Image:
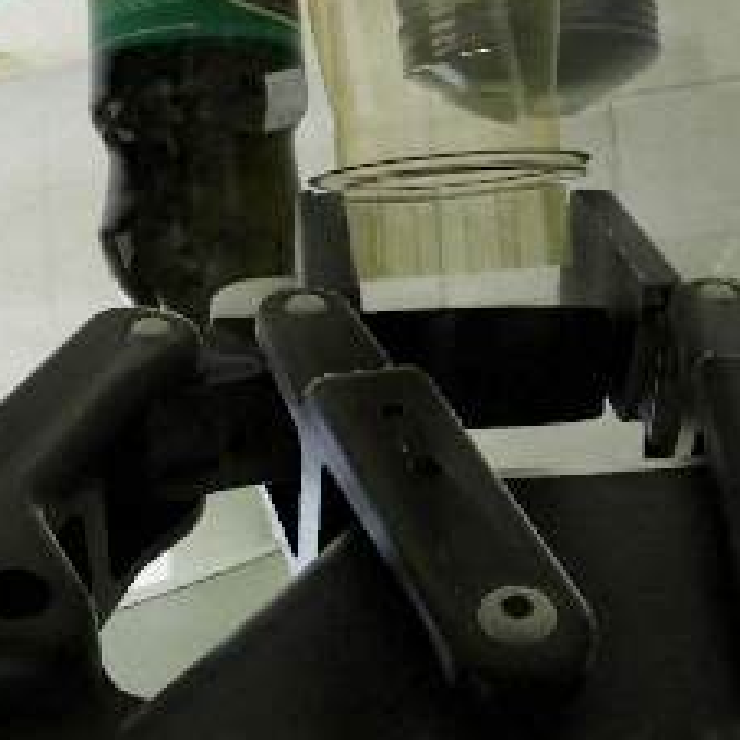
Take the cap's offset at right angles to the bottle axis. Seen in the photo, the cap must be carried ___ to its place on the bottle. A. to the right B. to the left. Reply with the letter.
B
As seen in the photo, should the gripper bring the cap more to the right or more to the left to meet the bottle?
It should bring it more to the left.
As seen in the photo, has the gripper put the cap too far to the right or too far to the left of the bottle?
It has put it too far to the right.
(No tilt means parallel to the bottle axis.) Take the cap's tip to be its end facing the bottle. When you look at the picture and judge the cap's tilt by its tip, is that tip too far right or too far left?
The tip is too far right.
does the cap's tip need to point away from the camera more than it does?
no
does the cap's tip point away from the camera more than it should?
yes
